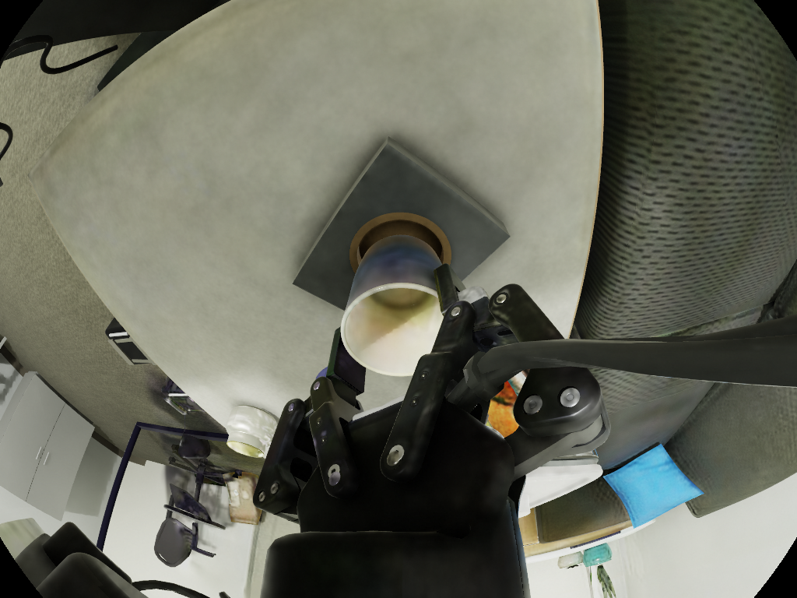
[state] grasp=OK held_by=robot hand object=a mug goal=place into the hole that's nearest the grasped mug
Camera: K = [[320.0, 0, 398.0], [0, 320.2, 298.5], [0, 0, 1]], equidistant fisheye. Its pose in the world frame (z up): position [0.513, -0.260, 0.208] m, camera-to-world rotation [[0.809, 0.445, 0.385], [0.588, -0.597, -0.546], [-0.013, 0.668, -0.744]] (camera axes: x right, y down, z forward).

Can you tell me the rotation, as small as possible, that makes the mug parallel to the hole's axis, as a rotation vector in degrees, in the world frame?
[6, 4, 0]
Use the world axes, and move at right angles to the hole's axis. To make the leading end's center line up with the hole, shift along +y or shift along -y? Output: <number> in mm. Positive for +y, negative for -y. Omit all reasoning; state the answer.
0.1
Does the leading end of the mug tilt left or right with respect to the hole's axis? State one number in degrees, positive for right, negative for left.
-1
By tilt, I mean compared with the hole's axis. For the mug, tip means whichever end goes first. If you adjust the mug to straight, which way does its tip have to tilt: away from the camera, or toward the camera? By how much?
Toward the camera, 7 degrees
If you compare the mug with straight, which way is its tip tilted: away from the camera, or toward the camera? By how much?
Away from the camera, 7 degrees
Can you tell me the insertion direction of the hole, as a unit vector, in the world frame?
[0.00, 0.00, -1.00]
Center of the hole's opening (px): (400, 258)
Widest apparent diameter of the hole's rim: 87 px
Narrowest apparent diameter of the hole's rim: 71 px
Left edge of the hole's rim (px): (357, 257)
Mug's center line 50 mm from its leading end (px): (401, 316)
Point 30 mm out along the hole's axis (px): (399, 285)
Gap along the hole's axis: 14.4 mm
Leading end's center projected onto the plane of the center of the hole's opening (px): (400, 258)
